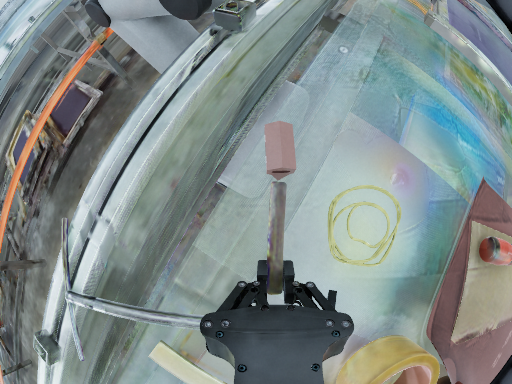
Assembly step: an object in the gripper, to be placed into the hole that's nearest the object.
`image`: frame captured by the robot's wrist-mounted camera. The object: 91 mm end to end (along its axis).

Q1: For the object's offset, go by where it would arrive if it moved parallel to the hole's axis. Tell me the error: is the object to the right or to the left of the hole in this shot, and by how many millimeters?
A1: To the left, 2.3 millimeters
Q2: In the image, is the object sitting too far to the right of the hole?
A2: No
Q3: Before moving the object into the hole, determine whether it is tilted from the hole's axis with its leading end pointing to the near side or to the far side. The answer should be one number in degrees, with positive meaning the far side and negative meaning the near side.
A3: -1
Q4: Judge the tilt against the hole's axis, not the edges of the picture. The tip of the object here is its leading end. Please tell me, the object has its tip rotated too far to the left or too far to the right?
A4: Too far to the right.
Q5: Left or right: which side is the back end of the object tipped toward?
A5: Left
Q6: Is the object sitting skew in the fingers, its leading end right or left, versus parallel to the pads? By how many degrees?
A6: 1 degree right
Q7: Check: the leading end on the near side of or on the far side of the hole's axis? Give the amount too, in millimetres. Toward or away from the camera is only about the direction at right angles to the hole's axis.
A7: Can't tell exactly from this view: probably between 7.0 mm to the near side and 7.0 mm to the far side. I'd look again from closer, or from another side.
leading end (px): (278, 181)
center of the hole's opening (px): (280, 171)
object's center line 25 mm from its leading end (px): (277, 213)
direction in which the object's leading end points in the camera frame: [0.04, -0.99, 0.13]
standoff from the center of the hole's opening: 7.7 mm
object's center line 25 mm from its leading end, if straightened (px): (280, 213)
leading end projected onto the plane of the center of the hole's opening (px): (278, 172)
